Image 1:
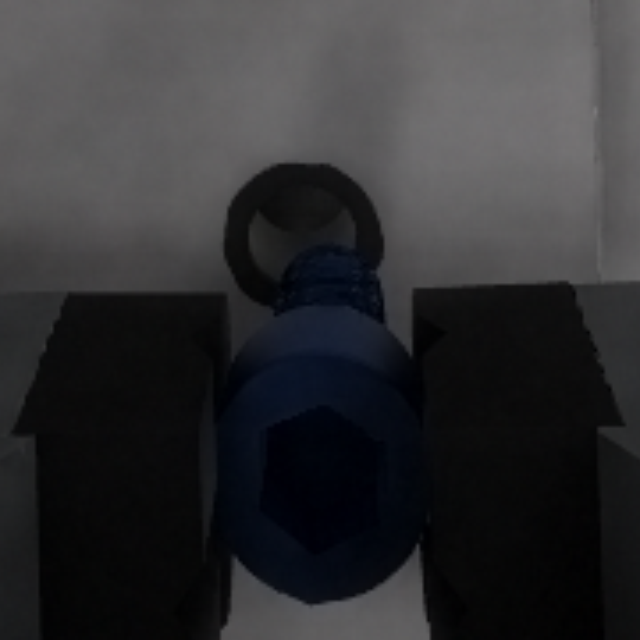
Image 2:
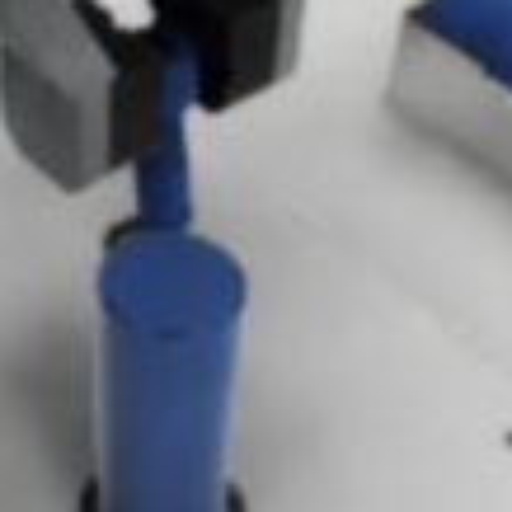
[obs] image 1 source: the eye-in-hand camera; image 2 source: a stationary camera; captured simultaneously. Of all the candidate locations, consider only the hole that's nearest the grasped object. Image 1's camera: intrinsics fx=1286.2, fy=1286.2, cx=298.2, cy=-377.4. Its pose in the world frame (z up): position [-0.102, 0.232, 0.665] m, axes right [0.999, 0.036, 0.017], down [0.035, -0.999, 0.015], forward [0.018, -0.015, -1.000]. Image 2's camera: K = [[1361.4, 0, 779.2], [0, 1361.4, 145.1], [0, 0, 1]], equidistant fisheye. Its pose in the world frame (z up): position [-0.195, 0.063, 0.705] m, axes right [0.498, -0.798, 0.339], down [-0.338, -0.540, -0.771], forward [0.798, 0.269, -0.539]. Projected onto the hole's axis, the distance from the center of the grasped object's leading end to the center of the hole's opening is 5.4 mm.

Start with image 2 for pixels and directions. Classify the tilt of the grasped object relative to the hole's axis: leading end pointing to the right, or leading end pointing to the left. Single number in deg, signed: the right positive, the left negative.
10
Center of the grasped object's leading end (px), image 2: (166, 219)
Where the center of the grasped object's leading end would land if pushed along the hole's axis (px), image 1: (327, 262)
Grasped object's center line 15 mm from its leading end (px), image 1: (325, 375)
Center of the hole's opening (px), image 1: (302, 239)
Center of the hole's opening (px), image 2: (146, 244)
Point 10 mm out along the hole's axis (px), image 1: (305, 306)
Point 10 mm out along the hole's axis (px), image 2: (149, 193)
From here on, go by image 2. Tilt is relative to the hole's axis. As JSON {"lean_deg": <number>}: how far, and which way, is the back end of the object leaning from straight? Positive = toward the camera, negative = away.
{"lean_deg": -6}
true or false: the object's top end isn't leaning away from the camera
false
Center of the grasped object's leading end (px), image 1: (329, 297)
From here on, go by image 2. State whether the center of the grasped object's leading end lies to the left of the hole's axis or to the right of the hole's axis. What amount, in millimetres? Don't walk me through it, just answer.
Right, 2.7 mm
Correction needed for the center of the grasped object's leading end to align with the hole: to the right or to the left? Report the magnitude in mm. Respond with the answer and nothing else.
Left, 2.7 mm
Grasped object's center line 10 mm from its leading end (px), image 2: (159, 162)
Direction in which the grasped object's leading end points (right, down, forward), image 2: [-0.15, 0.83, 0.53]
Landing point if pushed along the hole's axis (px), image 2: (164, 245)
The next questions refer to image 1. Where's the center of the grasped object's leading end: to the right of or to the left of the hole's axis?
Right
